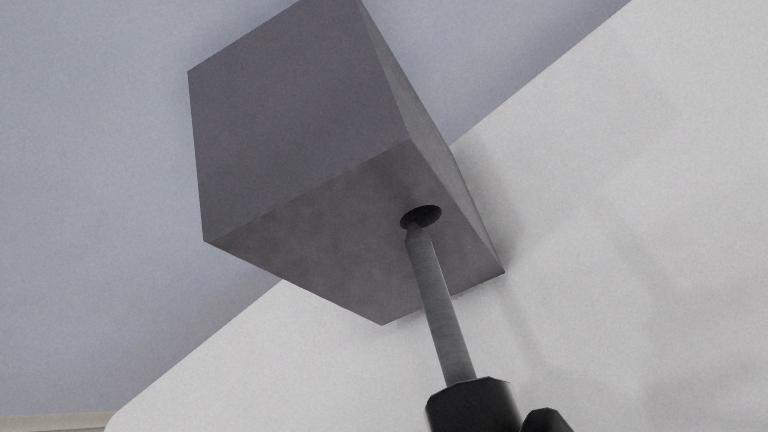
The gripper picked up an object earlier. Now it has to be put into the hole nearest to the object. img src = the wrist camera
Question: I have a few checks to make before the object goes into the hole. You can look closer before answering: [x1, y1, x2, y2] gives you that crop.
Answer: [310, 180, 500, 370]
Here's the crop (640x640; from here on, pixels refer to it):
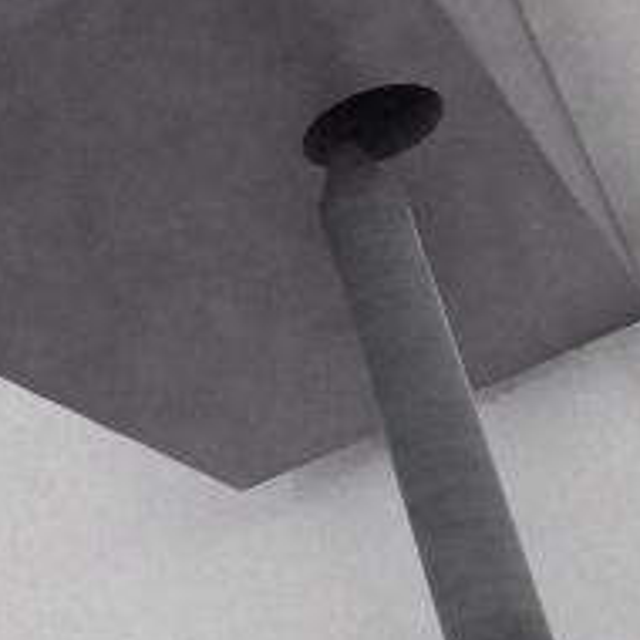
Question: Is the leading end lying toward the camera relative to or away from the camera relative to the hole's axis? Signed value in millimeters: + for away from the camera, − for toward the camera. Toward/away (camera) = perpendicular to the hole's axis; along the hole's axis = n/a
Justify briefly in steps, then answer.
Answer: Leading end at (343, 148), hole at (373, 127)
Gap along the axis ≈ 0.8 mm
Pushed straight in, it lands at (340, 139)
Its miss has a component of 0.2 px away from the camera
Scale that way ≈ 6.91 px/mm
Offset = 0.2 / 6.91 = 0.0 mm
Answer: 0.0
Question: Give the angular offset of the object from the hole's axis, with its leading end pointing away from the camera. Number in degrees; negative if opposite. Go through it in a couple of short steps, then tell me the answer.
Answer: Leading end at (343, 148)
30 mm back along its center line: (469, 548)
If it were straight, that would be at (490, 561)
The difference has a component of 14.9 px toward the camera
At about 4.27 px/mm, that's 14.9 / 4.27 = 3.5 mm
Its back end leans asin(3.5 / 30) = 7° that way, so its leading end points away from the camera
Answer: 7
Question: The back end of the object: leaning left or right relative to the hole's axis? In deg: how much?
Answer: left, 2 degrees
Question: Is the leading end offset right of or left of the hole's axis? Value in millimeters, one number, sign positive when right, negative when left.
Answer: -2.4
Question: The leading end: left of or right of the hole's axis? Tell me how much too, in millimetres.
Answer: left, 2.4 mm
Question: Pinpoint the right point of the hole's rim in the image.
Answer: (444, 102)
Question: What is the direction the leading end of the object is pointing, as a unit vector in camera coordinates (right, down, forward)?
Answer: [-0.21, -0.77, 0.60]
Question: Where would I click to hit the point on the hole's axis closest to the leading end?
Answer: (376, 136)
